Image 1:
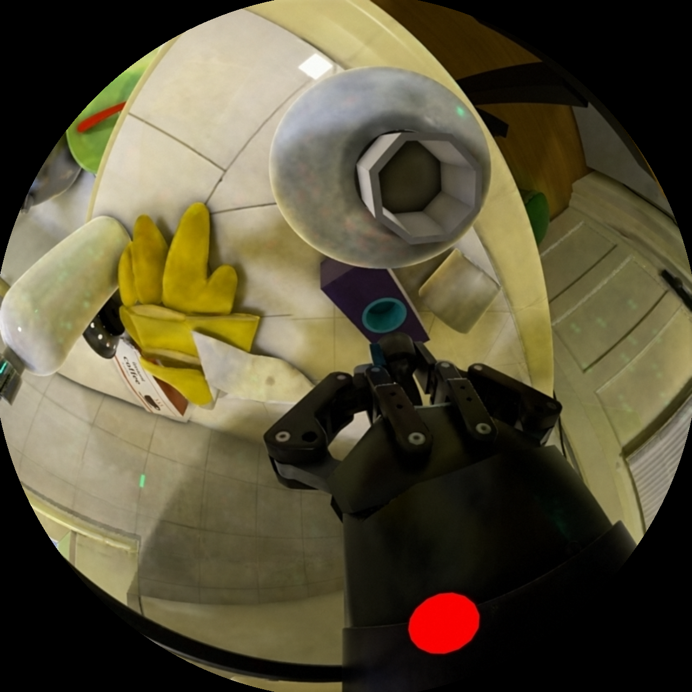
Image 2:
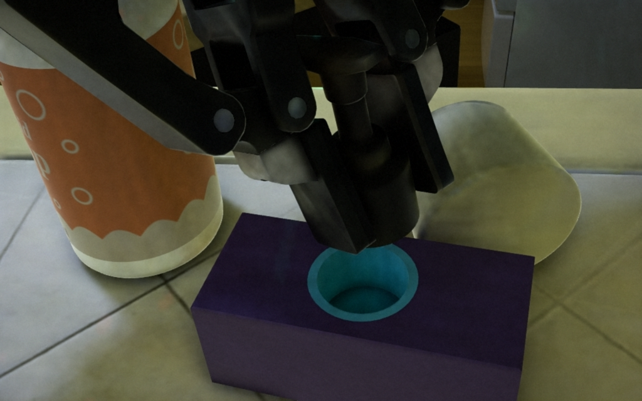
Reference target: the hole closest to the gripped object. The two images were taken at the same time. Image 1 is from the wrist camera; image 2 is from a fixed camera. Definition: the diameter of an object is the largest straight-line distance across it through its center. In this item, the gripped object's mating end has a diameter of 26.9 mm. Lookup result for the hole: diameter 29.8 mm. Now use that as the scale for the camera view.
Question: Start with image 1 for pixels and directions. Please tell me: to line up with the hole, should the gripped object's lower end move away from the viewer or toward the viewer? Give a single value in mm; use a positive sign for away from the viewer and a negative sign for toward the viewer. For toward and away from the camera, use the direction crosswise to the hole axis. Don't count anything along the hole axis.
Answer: -5
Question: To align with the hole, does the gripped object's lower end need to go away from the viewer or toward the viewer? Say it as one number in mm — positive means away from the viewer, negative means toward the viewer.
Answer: -5
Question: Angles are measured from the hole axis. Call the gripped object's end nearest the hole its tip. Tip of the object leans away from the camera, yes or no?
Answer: Yes
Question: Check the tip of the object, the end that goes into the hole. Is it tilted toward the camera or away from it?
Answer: Away from it
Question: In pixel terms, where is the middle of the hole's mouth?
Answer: (384, 316)
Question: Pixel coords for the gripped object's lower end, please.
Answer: (394, 346)
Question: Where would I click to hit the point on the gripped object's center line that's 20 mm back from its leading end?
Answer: (399, 365)
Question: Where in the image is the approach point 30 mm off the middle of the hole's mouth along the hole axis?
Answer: (393, 343)
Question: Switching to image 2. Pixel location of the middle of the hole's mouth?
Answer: (362, 277)
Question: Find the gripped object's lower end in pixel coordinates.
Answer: (374, 218)
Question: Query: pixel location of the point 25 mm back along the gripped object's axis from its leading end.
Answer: (361, 149)
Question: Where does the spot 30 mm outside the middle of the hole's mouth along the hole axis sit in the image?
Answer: (358, 208)
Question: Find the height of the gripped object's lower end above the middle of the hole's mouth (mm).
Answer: 28 mm
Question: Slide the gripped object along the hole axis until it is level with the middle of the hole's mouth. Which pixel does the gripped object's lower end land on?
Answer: (376, 282)
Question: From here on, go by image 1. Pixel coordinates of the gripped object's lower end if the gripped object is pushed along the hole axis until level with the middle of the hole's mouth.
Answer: (386, 320)
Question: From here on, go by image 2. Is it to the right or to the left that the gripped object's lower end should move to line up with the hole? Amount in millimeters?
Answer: left, 4 mm
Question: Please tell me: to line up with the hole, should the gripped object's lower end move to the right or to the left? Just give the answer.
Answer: left
